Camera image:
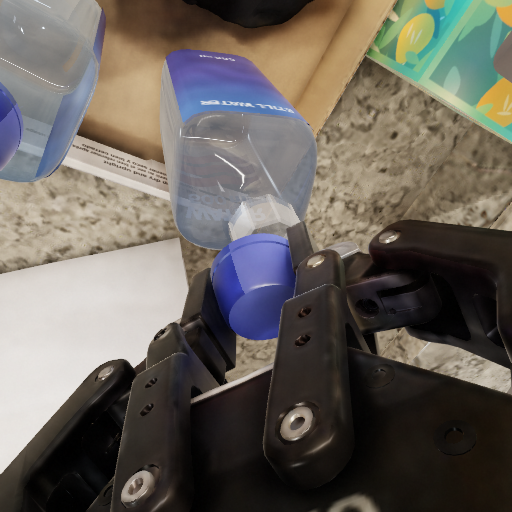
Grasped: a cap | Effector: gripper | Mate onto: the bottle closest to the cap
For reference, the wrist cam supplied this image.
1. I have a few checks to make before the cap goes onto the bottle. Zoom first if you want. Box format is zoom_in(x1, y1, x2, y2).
zoom_in(140, 170, 330, 360)
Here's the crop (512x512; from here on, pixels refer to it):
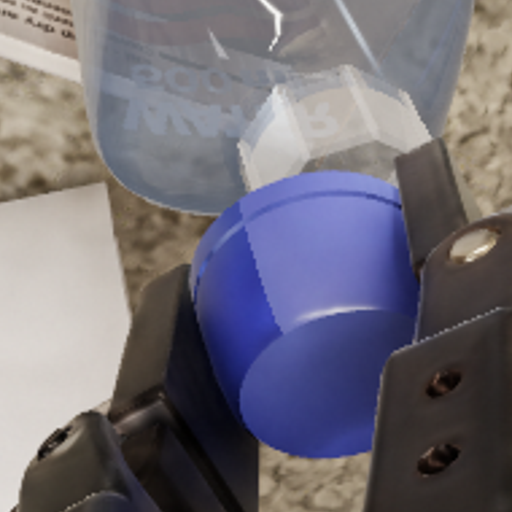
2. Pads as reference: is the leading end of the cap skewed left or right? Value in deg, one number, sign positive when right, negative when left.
0
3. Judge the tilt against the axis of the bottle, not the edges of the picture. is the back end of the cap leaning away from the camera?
yes
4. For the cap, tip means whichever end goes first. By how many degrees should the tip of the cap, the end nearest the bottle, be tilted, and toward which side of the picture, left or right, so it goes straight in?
2° to the left
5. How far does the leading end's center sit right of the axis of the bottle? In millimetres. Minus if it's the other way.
-7.7
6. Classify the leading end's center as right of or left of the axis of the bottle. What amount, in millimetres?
left, 7.7 mm
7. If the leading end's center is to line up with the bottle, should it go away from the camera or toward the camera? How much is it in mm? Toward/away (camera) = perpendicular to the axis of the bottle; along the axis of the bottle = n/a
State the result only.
toward, 2.1 mm
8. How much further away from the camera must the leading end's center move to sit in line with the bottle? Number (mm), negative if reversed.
-2.1
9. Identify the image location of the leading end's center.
(311,264)
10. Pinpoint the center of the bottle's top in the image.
(358,216)
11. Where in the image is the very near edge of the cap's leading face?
(276,175)
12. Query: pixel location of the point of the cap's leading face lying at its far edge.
(343,342)
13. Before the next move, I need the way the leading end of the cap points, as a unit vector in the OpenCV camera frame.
[-0.19, -0.64, 0.74]
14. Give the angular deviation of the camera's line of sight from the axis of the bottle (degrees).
38°
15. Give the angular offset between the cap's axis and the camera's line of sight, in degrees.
44°
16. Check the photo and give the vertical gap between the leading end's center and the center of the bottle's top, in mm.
3.3 mm
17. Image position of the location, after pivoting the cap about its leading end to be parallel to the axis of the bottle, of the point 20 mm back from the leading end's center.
(347,368)
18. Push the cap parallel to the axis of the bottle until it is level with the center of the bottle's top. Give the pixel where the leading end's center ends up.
(306,249)
